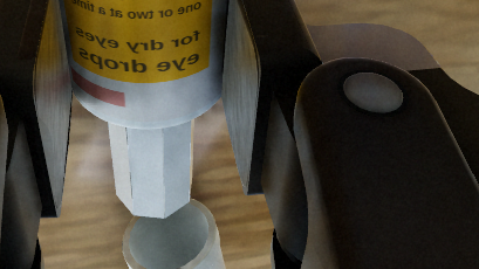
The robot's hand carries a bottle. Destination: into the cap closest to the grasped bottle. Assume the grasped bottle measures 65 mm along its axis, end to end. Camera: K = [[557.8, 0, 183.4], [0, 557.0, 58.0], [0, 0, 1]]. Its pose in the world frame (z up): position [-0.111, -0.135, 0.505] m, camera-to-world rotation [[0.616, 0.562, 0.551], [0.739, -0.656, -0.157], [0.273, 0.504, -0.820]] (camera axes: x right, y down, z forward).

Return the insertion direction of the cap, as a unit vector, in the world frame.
[0.90, -0.45, 0.00]

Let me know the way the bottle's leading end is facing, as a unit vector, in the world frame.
[0.78, -0.61, -0.16]

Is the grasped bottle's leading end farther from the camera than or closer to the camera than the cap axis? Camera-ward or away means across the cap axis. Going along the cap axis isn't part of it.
Farther

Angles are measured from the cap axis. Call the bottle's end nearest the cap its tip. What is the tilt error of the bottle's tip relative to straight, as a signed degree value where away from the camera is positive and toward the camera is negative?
+9°

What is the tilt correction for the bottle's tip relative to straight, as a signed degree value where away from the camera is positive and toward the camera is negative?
-9°

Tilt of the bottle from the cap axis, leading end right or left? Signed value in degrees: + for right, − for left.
-11

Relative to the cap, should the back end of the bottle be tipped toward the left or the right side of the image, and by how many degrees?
Toward the left side, 11 degrees

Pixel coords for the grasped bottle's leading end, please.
(154, 185)

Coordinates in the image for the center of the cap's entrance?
(168, 234)

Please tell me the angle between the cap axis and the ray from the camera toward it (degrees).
39°

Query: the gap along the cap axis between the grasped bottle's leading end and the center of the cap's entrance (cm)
1.13 cm

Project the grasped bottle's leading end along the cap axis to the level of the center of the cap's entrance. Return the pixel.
(168, 222)

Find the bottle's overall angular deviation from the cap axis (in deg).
14°
